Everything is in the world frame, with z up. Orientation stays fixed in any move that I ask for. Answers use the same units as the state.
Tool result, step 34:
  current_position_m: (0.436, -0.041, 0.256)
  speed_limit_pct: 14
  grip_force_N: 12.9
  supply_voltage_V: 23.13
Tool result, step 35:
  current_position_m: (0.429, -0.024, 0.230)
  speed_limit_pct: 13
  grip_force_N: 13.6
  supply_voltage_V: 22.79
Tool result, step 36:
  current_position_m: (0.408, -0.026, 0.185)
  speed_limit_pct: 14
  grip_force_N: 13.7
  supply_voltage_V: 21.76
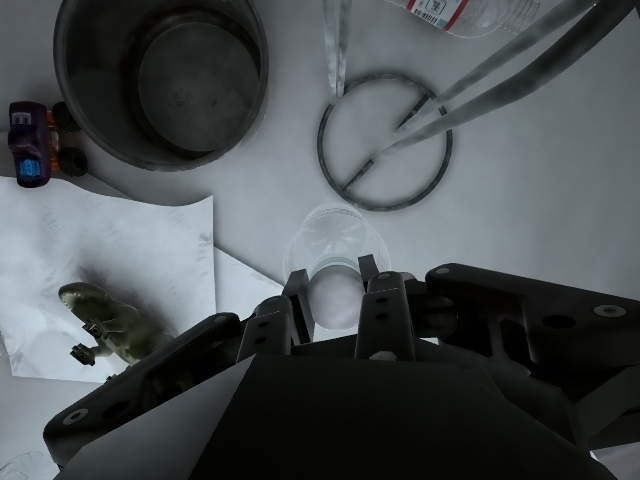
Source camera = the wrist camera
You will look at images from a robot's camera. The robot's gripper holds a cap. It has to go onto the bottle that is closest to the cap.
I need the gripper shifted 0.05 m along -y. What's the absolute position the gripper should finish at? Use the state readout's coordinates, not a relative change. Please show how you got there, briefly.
Now at (0.408, -0.026, 0.185)
Move by (0.000, -0.050, 0.000)
x: 0.408 + 0.000 = 0.408
y: -0.026 - 0.050 = -0.076
z: 0.185 + 0.000 = 0.185
So: (0.408, -0.076, 0.185)
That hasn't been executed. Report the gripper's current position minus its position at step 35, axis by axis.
(-0.021, -0.002, -0.045)
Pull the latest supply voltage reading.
21.76 V
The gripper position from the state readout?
(0.408, -0.026, 0.185)
